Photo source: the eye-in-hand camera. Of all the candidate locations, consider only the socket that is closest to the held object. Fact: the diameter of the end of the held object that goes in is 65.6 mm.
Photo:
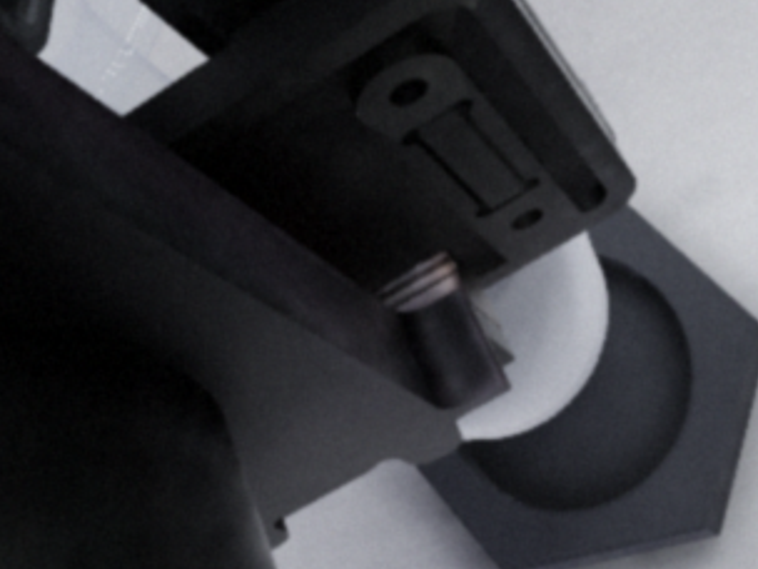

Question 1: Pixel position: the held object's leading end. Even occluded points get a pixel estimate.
(488, 315)
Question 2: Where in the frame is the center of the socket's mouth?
(560, 376)
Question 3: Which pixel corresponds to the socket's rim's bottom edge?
(569, 510)
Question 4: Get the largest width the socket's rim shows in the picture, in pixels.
261
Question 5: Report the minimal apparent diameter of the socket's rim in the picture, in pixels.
249
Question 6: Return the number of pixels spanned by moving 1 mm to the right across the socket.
3.8
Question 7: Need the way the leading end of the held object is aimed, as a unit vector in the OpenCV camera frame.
[0.46, 0.33, 0.82]
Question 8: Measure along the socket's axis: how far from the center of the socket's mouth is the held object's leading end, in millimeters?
16.3 mm
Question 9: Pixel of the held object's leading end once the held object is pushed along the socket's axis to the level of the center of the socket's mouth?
(510, 329)
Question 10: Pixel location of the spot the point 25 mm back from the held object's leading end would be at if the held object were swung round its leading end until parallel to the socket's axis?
(450, 290)
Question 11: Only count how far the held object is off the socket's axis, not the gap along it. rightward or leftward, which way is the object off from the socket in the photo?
leftward
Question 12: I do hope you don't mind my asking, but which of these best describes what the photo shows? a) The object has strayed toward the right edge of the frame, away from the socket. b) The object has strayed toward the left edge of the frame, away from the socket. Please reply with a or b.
b
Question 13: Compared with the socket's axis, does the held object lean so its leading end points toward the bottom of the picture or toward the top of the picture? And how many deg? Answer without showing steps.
0 deg
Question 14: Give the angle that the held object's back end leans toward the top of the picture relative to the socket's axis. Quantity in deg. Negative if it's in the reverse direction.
0
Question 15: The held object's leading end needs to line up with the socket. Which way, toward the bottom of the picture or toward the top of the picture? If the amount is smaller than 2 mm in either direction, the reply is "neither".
Down
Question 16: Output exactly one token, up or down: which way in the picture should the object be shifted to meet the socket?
down
